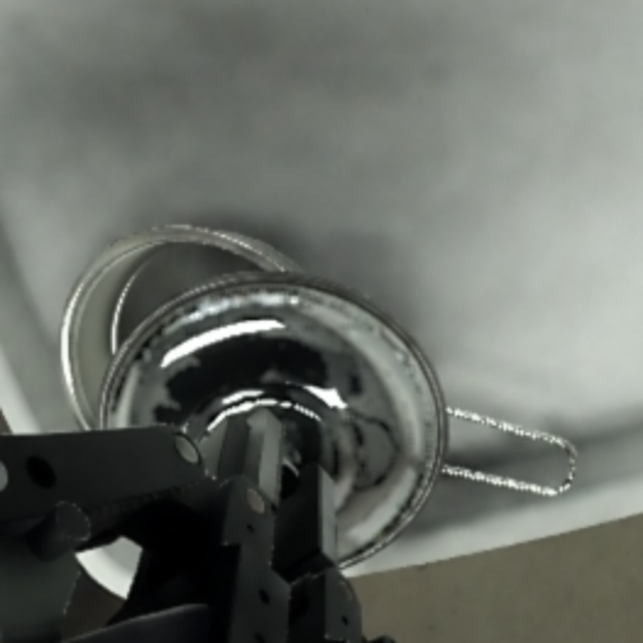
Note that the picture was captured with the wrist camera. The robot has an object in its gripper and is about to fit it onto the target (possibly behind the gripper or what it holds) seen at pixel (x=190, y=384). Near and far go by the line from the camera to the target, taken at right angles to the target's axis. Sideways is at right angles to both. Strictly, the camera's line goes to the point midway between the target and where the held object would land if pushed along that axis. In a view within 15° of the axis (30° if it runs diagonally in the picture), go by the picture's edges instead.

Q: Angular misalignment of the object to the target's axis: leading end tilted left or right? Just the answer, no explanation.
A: left
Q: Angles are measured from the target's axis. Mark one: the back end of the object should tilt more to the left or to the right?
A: left
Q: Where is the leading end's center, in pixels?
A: (270, 441)
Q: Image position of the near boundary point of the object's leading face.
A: (386, 308)
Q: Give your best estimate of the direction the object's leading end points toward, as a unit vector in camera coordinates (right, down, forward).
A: [0.08, -0.37, 0.92]
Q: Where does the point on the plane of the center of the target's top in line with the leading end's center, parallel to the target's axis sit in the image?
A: (295, 406)
